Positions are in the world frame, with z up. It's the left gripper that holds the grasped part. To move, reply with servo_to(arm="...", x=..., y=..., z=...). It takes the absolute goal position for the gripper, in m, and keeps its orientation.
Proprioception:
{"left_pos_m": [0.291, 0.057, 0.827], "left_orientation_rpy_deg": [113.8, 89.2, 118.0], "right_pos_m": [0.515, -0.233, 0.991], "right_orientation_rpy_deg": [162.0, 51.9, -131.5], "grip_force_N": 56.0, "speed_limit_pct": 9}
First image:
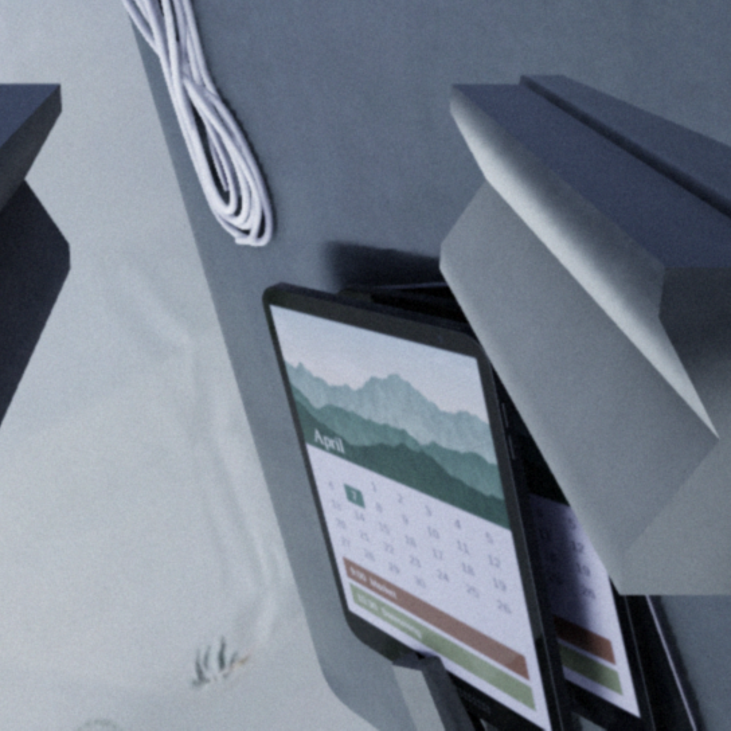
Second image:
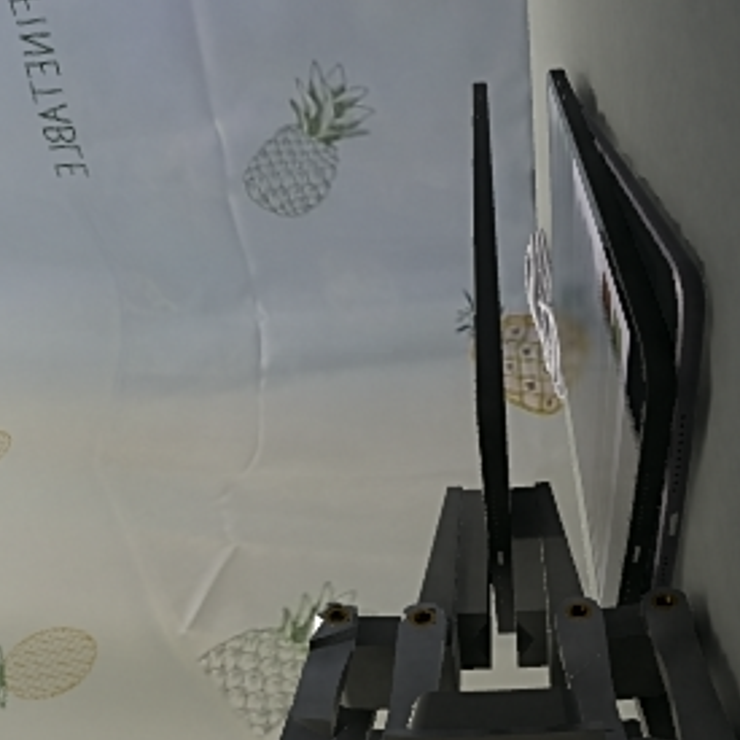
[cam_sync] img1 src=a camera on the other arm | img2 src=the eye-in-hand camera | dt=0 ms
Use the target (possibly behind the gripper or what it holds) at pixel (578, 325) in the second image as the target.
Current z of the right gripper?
0.991 m
